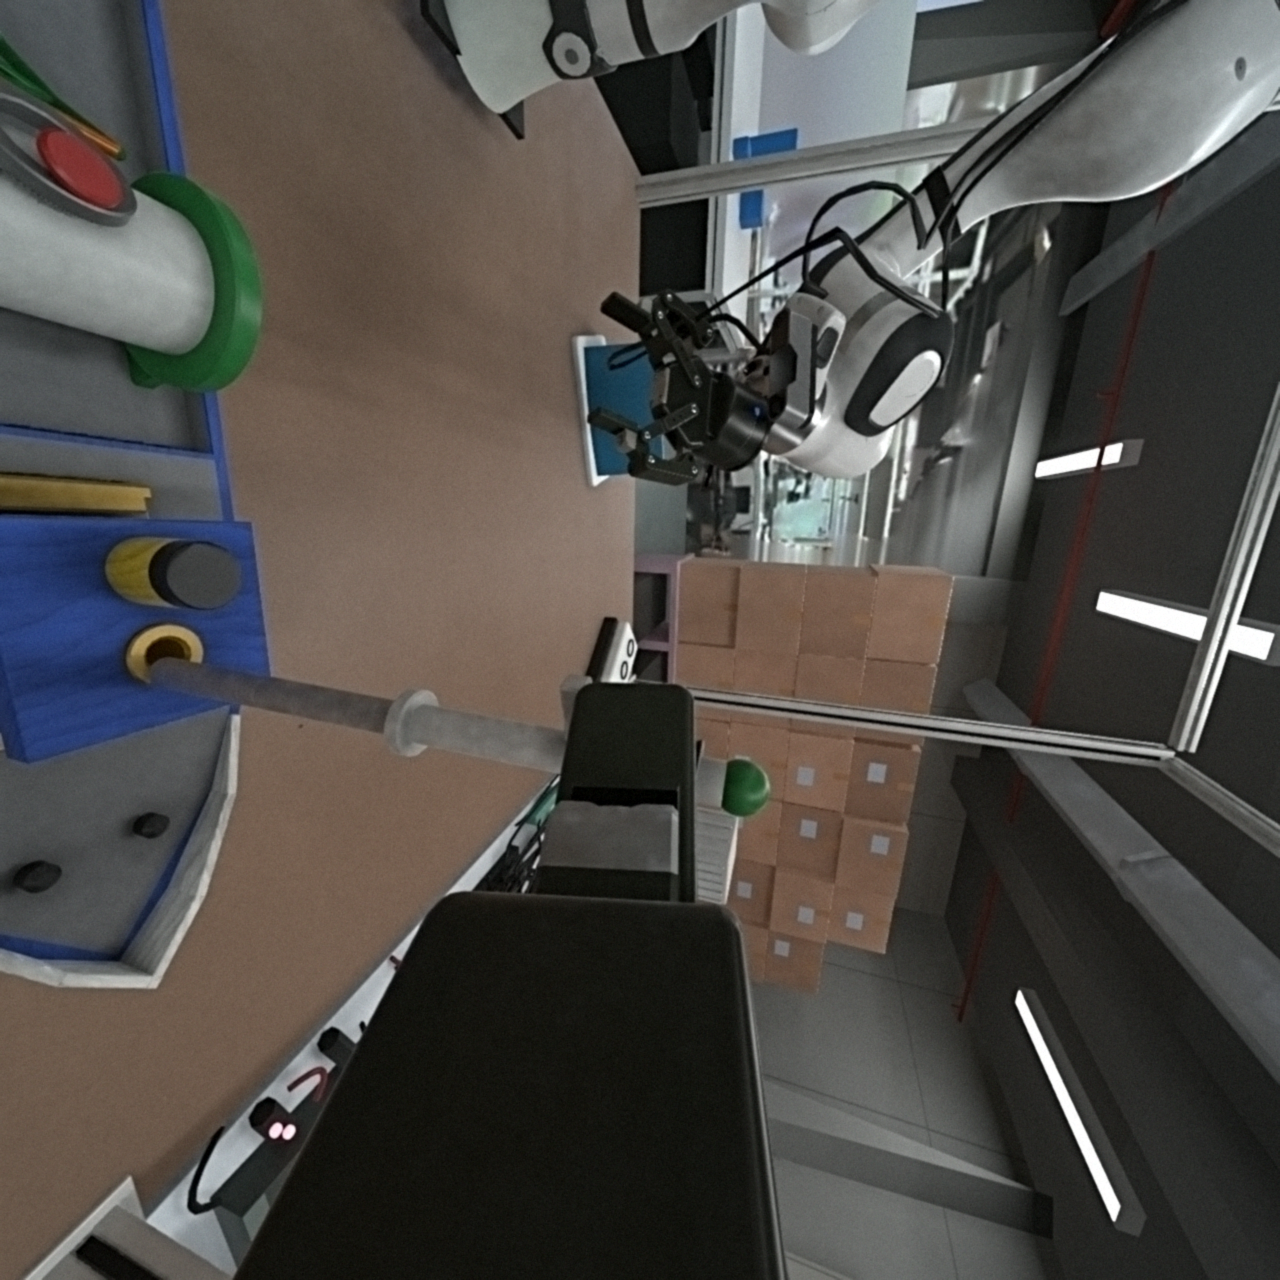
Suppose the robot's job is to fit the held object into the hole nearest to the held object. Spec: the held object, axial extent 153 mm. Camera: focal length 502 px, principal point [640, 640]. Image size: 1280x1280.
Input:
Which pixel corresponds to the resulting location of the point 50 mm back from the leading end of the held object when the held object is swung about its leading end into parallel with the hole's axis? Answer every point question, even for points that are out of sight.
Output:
[310, 696]
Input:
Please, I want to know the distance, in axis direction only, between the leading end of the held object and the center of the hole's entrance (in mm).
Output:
2.3 mm
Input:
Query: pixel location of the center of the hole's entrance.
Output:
[168, 655]
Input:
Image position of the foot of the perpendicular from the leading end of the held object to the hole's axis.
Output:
[174, 656]
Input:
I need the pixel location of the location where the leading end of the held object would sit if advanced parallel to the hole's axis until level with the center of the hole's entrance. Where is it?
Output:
[155, 670]
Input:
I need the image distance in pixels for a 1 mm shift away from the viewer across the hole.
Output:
4.4
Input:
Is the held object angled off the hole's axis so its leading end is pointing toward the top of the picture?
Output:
Yes
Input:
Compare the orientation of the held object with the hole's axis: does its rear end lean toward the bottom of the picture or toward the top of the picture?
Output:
Down
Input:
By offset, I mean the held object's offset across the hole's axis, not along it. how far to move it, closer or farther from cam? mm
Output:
farther, 1.8 mm
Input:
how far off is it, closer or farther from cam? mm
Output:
closer, 1.8 mm
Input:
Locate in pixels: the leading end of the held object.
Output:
[161, 671]
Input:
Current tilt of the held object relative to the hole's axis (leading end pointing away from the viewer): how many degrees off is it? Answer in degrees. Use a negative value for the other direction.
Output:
-5
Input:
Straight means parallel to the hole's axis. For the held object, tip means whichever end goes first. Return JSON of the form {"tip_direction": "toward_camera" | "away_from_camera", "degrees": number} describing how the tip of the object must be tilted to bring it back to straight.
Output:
{"tip_direction": "away_from_camera", "degrees": 5}
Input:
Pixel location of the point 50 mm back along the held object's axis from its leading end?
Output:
[324, 704]
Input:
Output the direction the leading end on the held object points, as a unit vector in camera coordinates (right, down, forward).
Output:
[-0.97, -0.14, 0.21]
